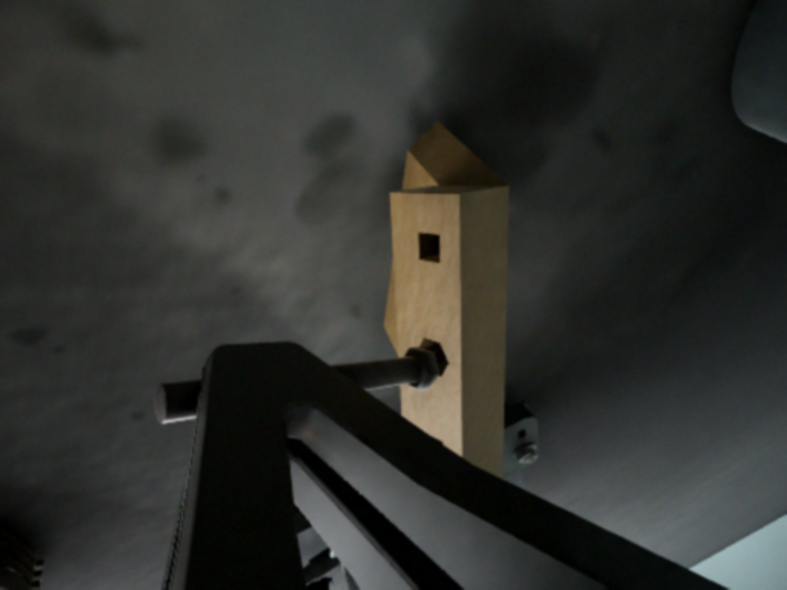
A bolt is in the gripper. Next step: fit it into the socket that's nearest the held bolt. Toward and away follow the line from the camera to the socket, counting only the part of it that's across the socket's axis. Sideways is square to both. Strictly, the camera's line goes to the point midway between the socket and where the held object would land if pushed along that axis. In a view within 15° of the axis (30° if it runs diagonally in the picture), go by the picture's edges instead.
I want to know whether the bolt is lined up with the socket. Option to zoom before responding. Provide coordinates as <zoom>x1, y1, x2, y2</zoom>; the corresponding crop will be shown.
<zoom>310, 200, 580, 470</zoom>
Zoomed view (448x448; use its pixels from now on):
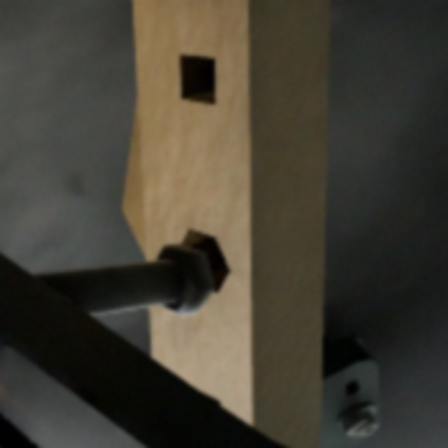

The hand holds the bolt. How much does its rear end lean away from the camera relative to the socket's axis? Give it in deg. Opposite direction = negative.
-7

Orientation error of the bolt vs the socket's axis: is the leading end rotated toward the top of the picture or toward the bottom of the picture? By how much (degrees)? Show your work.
Leading end at (192, 277)
10 mm back along its center line: (135, 285)
If it were straight, that would be at (136, 305)
The difference has a component of 19.0 px toward the top of the picture
At about 8.3 px/mm, that's 19.0 / 8.3 = 2.3 mm
Its rear end leans asin(2.3 / 10) = 13° that way, so its leading end points toward the bottom of the picture
Answer: 13° down

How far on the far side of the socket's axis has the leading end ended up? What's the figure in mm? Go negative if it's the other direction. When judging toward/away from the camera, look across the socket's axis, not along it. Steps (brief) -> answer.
Leading end at (192, 277), socket at (203, 261)
Gap along the axis ≈ 11.5 mm
Pushed straight in, it lands at (247, 249)
Its miss has a component of 44.6 px nearer to the camera
Scale that way ≈ 4.77 px/mm
Offset = 44.6 / 4.77 = 9.4 mm
Answer: -9.4
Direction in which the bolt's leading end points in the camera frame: [0.74, 0.02, 0.68]
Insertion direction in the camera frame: [0.72, -0.24, 0.65]
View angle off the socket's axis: 48°
